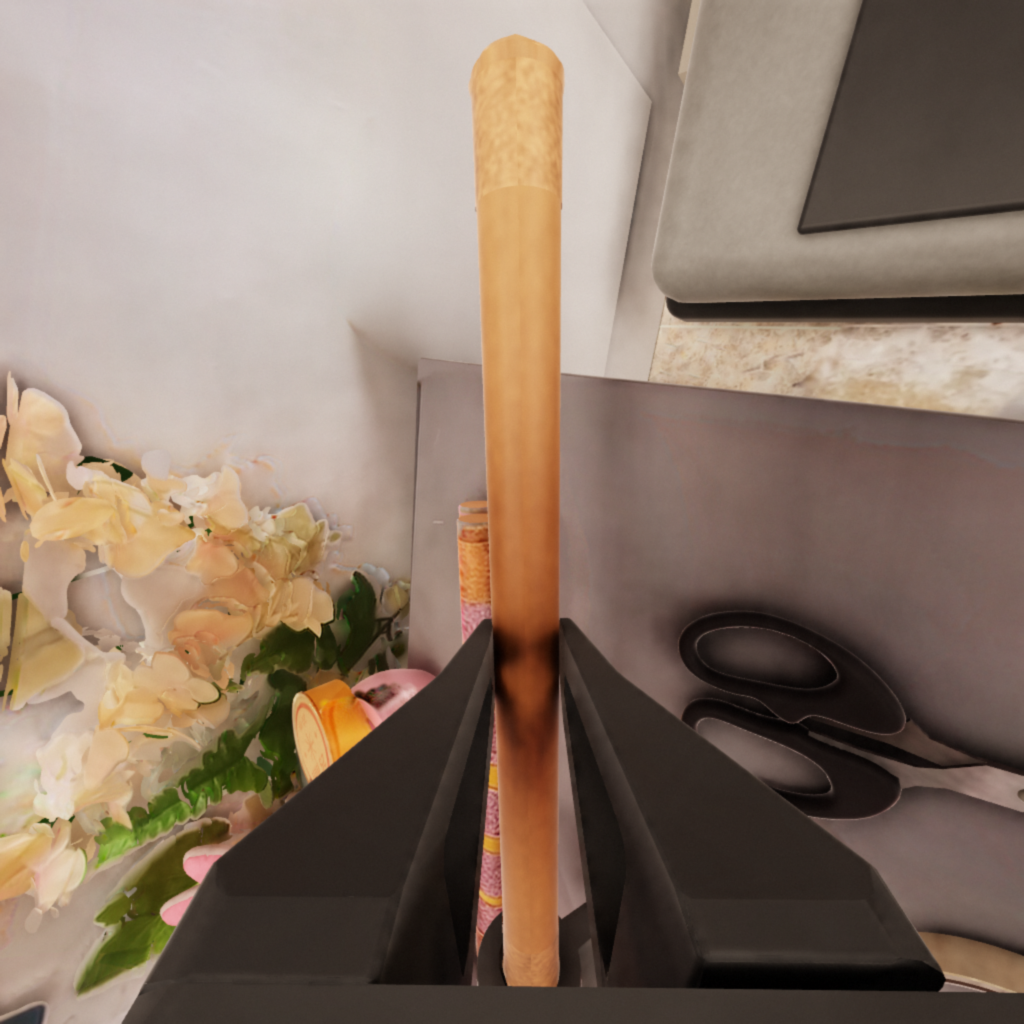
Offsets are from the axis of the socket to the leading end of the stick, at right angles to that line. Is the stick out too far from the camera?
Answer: No

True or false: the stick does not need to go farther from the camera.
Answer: False

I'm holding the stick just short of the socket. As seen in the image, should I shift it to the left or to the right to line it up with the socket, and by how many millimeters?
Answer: To the left, 0.8 mm
